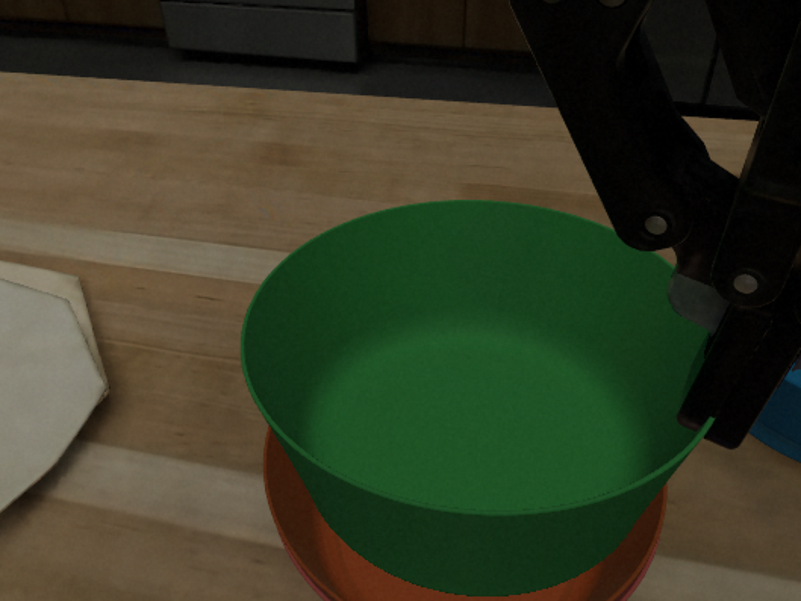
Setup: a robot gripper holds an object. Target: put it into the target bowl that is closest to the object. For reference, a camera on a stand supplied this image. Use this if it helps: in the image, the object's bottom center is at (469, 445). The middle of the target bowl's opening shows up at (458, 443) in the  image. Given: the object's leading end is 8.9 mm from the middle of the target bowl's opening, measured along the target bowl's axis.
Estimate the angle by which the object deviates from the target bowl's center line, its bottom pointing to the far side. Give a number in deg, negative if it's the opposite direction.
-6
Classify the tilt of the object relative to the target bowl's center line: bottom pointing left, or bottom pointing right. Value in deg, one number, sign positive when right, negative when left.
1
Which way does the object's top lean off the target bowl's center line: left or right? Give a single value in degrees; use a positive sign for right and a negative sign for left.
-1
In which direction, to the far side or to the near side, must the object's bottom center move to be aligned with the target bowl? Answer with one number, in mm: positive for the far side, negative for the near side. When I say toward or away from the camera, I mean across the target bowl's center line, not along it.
7
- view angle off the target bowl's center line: 36°
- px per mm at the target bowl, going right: 3.3
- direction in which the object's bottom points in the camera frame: [0.07, 0.84, 0.54]
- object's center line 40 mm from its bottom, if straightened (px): (474, 350)
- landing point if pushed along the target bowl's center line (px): (468, 463)
